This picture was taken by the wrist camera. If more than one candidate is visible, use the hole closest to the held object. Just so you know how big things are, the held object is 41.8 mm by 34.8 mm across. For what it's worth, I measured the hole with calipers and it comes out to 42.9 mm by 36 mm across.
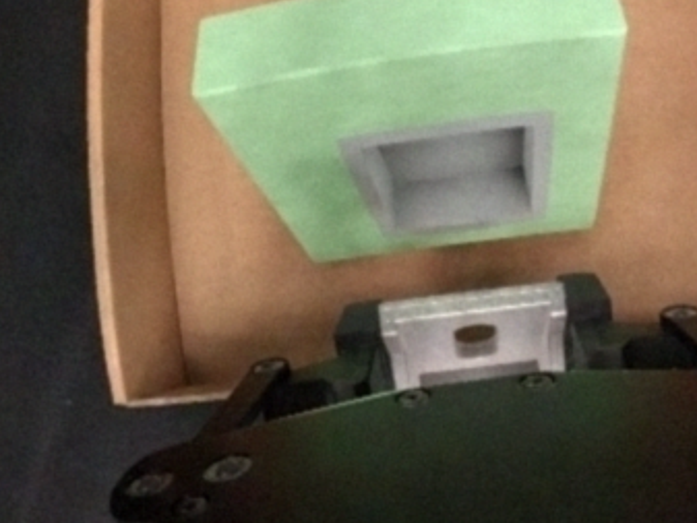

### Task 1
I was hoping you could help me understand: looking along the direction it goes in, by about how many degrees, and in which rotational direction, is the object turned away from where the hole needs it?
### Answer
2.4° clockwise

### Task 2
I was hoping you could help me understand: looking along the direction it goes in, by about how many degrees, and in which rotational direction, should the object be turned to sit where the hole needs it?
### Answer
2.4° counterclockwise

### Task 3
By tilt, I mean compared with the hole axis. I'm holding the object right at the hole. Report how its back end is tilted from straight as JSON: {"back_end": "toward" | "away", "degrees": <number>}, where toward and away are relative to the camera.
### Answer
{"back_end": "toward", "degrees": 2.3}

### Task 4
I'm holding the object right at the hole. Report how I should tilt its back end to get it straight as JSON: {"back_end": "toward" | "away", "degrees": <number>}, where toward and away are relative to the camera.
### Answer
{"back_end": "away", "degrees": 2.3}

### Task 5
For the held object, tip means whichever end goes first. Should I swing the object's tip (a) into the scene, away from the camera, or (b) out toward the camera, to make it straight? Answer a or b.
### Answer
b
